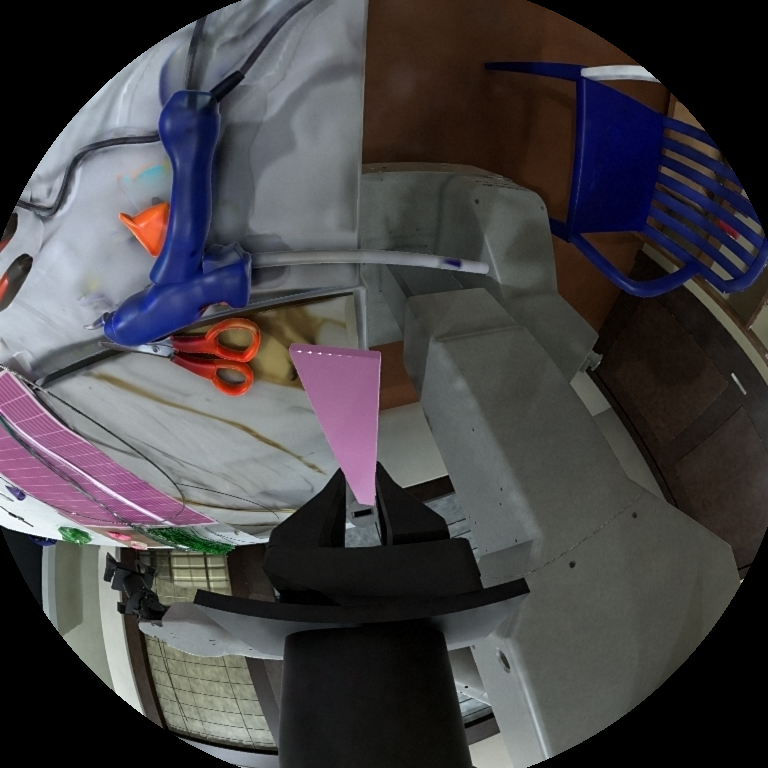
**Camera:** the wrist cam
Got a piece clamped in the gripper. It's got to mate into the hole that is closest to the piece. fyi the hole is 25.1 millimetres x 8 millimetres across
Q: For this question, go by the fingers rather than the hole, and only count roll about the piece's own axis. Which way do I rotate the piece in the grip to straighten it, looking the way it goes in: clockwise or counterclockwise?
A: counterclockwise

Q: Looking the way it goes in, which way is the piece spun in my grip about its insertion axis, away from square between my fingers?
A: Clockwise

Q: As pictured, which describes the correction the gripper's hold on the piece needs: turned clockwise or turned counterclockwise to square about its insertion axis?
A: It needs to be turned counterclockwise.

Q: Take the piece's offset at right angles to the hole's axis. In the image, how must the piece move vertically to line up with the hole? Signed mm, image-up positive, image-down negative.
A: -12.9 mm

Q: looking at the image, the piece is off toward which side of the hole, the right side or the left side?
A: the right side

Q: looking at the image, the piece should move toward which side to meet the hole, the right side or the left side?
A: the left side

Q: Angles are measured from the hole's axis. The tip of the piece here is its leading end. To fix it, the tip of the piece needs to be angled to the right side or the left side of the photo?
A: It needs to be angled to the left side.

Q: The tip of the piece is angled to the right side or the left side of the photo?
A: It is angled to the right side.

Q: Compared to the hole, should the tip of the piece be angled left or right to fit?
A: Left.

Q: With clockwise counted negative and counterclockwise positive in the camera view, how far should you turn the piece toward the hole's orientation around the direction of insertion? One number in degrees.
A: +21°

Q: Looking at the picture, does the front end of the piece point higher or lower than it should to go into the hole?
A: lower
